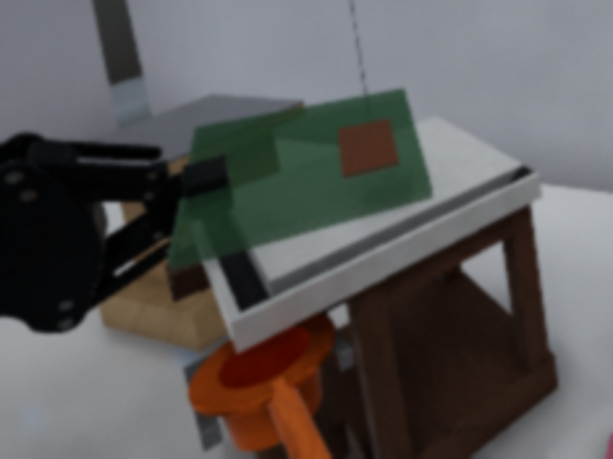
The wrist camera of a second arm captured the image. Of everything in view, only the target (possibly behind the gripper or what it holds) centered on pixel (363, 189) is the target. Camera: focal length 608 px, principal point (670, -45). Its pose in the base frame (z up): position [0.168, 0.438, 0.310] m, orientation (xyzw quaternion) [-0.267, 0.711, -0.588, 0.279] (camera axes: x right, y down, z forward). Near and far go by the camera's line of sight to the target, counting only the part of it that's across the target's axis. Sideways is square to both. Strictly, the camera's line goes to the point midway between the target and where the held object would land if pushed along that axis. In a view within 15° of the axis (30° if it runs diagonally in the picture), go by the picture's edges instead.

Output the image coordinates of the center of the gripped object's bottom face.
(310, 166)
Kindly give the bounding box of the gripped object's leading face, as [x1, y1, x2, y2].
[170, 97, 432, 271]
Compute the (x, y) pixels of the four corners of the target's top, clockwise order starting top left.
(183, 205), (437, 115), (540, 172), (229, 322)
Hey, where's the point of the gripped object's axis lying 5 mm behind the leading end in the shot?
(309, 159)
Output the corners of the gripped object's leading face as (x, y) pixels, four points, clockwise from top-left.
(197, 137), (404, 97), (432, 198), (170, 271)
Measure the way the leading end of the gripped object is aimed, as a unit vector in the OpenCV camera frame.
[-0.10, 0.93, 0.36]
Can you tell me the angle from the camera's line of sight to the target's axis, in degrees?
66
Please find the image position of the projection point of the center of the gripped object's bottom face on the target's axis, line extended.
(355, 143)
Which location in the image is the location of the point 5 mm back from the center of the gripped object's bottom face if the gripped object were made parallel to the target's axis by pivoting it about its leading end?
(309, 158)
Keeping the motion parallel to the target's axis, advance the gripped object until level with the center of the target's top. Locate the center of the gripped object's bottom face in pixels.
(320, 216)
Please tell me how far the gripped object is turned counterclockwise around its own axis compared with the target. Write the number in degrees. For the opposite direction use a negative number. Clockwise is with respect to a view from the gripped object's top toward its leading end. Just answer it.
-15
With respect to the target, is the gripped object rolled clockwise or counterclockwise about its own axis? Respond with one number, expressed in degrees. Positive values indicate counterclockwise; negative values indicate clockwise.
-15
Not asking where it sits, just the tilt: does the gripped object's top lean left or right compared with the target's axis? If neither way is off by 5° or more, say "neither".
neither
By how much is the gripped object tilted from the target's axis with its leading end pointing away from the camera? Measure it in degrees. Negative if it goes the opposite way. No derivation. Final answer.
+16
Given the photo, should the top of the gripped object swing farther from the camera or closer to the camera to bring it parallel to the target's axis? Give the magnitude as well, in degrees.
16° farther
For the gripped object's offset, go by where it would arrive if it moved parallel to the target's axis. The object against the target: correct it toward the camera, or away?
away
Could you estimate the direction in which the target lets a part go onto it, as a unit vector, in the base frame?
[0.00, 0.00, -1.00]
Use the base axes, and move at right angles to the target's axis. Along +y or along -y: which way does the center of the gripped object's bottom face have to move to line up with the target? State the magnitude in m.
0.0251 m -y
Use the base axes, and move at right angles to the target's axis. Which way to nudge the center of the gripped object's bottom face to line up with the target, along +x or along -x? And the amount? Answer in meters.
Can't tell exactly from this view: probably between 0.0040 m +x and 0.0180 m +x. A closer look or another angle would help.
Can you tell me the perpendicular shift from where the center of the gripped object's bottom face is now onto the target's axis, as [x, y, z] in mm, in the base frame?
[10.7, -25.1, 0.0]
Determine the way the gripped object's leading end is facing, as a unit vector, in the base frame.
[0.28, -0.02, -0.96]
